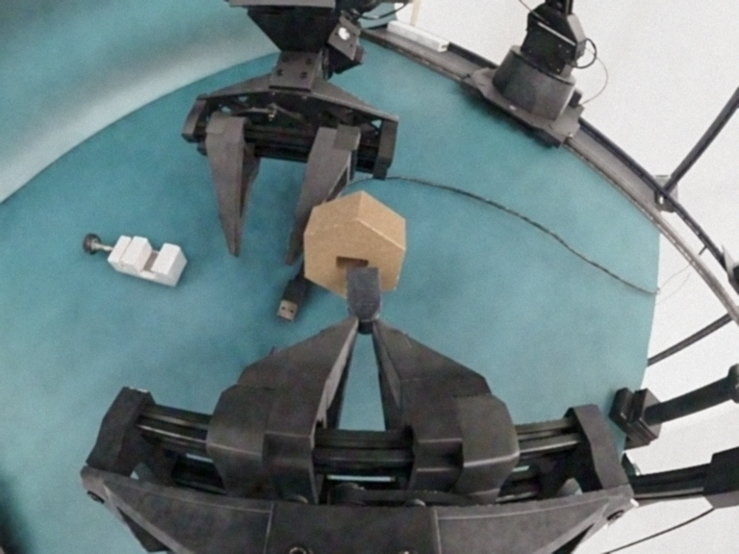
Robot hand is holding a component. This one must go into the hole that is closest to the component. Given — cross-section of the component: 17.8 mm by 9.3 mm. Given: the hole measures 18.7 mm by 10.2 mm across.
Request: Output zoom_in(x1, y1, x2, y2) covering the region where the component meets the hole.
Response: zoom_in(290, 220, 430, 360)
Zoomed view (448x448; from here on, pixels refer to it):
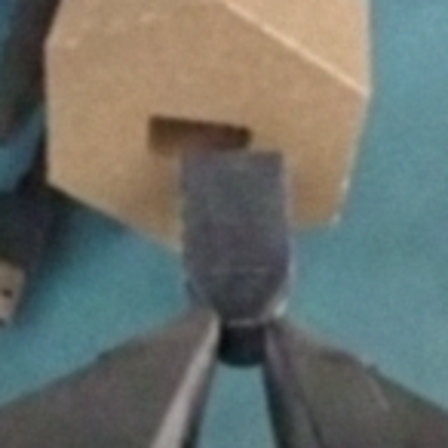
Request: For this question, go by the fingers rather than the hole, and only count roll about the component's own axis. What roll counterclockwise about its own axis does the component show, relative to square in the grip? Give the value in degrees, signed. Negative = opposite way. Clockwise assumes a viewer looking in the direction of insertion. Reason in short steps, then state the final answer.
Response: Across its leading end, its midline runs from (178,165) to (282,164)
Square in the fingers, that would run from (178,166) to (282,162)
So it's rolled about 3° clockwise
Final answer: -3
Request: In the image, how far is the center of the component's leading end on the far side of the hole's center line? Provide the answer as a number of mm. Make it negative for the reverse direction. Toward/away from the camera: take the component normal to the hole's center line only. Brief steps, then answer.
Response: Leading end at (230,164), hole at (198,141)
Gap along the axis ≈ 10.6 mm
Pushed straight in, it lands at (235,121)
Its miss has a component of 24.9 px closer to the camera
Scale that way ≈ 4.2 px/mm
Offset = 24.9 / 4.2 = 5.9 mm
Final answer: -5.9
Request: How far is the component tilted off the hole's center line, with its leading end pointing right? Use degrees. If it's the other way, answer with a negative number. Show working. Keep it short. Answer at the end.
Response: Leading end at (230,164)
30 mm back along its center line: (240,331)
If it were straight, that would be at (214,308)
The difference has a component of 29.9 px right
At about 6.69 px/mm, that's 29.9 / 6.69 = 4.5 mm
Its rear end leans asin(4.5 / 30) = 9° that way, so its leading end points left
Final answer: -9
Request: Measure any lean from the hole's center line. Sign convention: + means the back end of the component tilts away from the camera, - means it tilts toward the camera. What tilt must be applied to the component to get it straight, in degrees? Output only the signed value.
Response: -12
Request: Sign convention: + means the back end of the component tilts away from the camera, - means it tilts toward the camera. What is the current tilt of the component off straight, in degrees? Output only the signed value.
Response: +12
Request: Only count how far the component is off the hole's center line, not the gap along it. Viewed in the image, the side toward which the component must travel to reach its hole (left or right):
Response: Left
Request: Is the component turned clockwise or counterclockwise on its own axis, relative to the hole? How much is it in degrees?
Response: 2 degrees counterclockwise
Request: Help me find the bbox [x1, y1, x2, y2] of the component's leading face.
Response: [178, 148, 285, 180]
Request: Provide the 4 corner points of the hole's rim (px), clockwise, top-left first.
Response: (148,113), (254,127), (247,168), (145,155)
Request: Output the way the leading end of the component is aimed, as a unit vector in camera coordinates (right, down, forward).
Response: [-0.06, -0.85, 0.53]
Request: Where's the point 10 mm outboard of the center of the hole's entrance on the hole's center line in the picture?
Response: (192,182)
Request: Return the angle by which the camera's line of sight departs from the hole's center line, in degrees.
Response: 44
